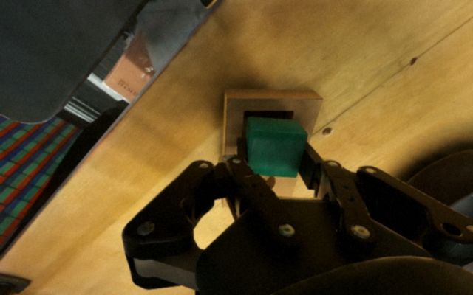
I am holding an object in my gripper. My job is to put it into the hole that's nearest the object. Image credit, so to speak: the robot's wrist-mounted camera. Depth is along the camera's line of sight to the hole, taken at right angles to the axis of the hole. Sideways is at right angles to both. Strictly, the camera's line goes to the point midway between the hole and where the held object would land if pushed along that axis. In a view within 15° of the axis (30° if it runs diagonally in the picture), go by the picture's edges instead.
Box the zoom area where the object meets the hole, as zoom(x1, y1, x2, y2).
zoom(230, 90, 330, 190)
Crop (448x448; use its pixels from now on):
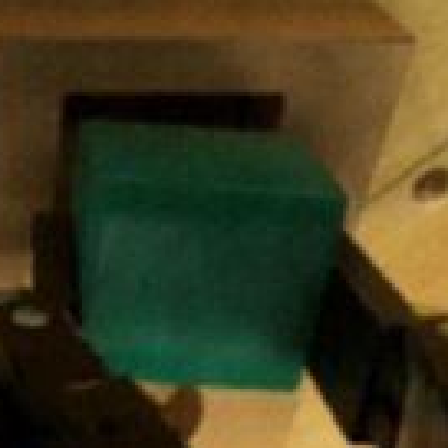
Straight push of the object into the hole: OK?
No. Swing the object's back end 2.0 deg to the right and 9.7 deg further from the camera, pivoting on its leading end. Then push it straight in.
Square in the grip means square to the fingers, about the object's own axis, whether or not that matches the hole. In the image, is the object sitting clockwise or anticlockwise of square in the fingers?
clockwise
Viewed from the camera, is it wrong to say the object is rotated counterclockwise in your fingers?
Yes
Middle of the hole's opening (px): x=161, y=186
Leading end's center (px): x=175, y=220
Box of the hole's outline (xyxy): [46, 92, 287, 271]
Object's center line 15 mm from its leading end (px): x=190, y=259
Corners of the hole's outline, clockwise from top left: x=63, y=92, x=287, y=93, x=244, y=265, x=46, y=271
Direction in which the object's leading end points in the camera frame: [-0.03, -0.47, 0.88]
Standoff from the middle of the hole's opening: 11 mm
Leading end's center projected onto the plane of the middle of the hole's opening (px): x=161, y=189
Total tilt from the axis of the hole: 9.9 deg
